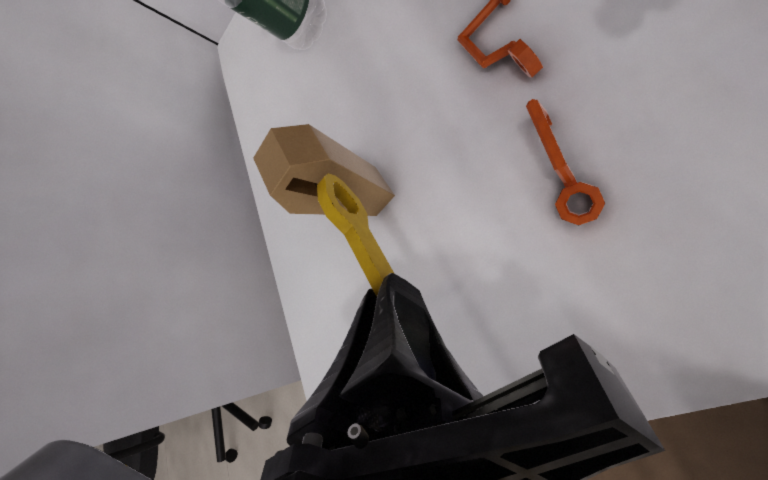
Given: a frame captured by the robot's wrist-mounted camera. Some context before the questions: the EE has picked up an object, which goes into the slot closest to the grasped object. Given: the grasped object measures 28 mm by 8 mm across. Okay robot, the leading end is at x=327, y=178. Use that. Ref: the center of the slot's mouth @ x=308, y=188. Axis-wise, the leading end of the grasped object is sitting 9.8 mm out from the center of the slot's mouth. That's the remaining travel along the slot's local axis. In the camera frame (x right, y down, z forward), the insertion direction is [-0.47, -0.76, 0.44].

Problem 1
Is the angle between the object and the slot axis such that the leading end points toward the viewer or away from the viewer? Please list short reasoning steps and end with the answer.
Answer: If it were straight, the object would be seen about 50° from end-on
It's seen about 53° from end-on
Its tail end leans 53 - 50 = 3° away from the viewer, so its leading end points toward the viewer
Answer: toward
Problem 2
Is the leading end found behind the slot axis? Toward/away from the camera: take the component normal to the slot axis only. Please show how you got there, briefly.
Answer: Leading end at x=327, y=178, slot at x=308, y=188
Gap along the axis ≈ 9.8 mm
Pushed straight in, it lands at x=321, y=167
Its miss has a component of 12.1 px toward the viewer
Scale that way ≈ 1.07 px/mm
Offset = 12.1 / 1.07 = 11.3 mm
Answer: no
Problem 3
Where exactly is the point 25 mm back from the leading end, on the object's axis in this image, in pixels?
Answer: x=344, y=209
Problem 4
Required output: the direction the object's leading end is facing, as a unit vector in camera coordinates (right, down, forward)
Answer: [-0.46, -0.80, 0.39]
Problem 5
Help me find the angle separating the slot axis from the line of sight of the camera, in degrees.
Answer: 50
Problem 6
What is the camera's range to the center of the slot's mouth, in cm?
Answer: 22.2 cm
